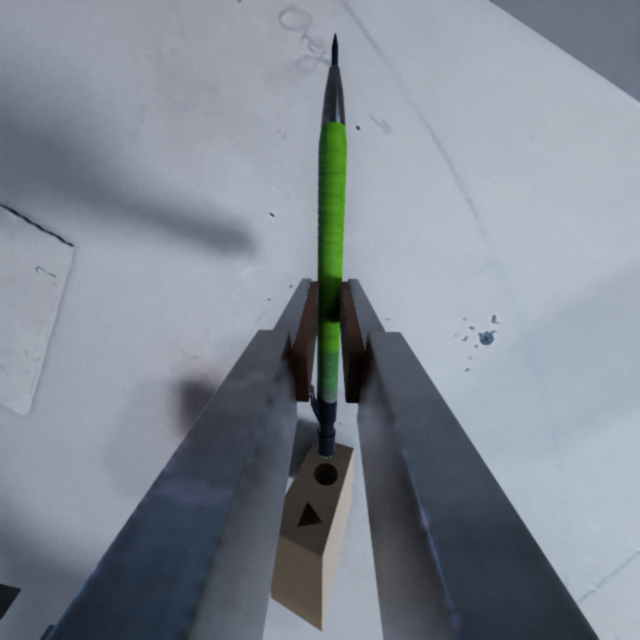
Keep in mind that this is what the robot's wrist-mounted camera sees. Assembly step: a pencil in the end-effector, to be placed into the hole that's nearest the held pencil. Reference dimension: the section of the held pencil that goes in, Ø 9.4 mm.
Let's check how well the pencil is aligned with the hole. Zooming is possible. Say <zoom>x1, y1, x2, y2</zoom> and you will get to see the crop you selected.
<zoom>240, 350, 420, 530</zoom>
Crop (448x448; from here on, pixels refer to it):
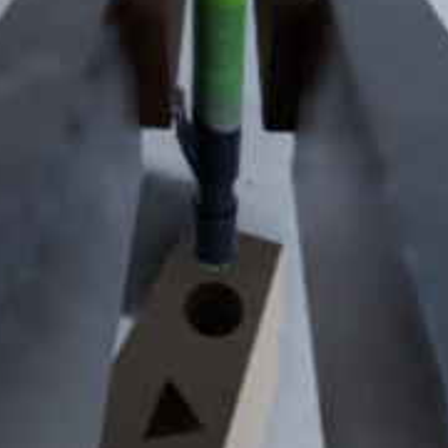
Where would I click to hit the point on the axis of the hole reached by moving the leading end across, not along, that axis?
(215, 227)
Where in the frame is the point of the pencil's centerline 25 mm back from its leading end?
(216, 148)
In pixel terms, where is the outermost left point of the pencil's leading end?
(191, 248)
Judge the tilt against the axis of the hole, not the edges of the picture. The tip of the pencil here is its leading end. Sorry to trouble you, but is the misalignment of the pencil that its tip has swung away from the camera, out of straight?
Yes
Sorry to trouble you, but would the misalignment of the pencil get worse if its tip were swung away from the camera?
Yes
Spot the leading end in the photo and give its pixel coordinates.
(213, 249)
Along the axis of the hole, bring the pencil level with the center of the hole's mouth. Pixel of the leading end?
(212, 332)
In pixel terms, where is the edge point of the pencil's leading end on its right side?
(236, 250)
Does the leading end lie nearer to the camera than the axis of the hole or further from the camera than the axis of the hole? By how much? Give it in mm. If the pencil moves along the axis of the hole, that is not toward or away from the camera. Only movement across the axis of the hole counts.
Nearer, 6 mm
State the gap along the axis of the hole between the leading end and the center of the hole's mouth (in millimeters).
21 mm
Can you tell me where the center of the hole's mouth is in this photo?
(213, 308)
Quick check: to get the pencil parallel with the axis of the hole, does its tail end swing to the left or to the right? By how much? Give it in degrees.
0°
